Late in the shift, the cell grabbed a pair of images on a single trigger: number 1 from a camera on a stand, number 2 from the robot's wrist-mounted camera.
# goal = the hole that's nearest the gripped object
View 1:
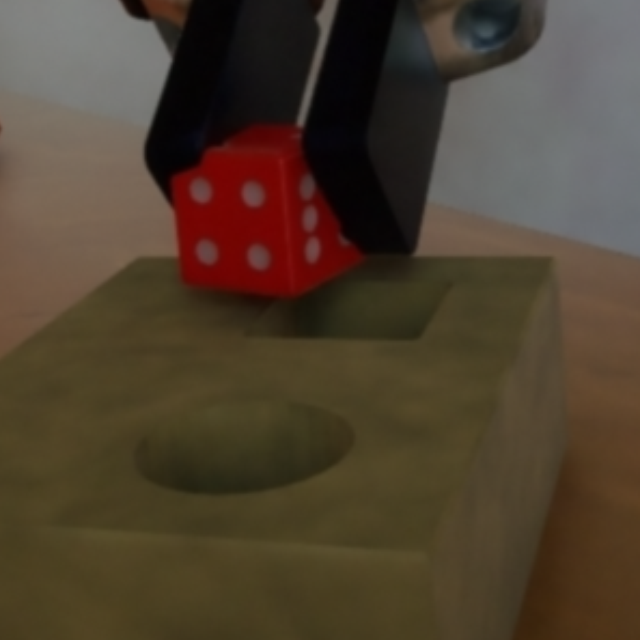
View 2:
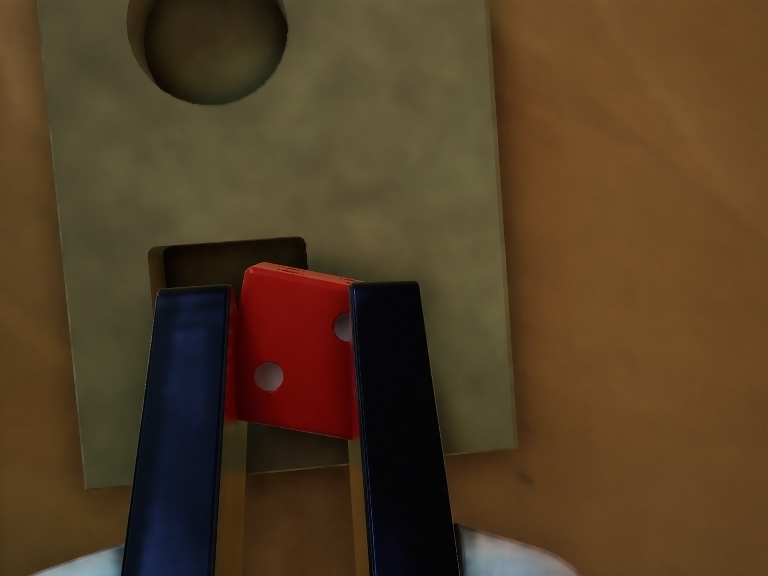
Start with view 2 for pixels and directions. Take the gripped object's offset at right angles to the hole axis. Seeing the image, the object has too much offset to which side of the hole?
The right
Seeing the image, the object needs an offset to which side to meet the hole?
The left
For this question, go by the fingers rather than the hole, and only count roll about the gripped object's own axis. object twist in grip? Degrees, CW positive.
+12°
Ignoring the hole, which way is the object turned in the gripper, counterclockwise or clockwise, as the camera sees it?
It's turned clockwise in the gripper.
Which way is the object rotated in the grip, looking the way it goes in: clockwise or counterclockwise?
clockwise
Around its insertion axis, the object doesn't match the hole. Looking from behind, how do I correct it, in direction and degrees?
Counter-clockwise by 16°
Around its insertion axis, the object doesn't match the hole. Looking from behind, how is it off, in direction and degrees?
Clockwise by 16°
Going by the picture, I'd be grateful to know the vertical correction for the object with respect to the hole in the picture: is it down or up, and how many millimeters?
Up, 1.9 mm
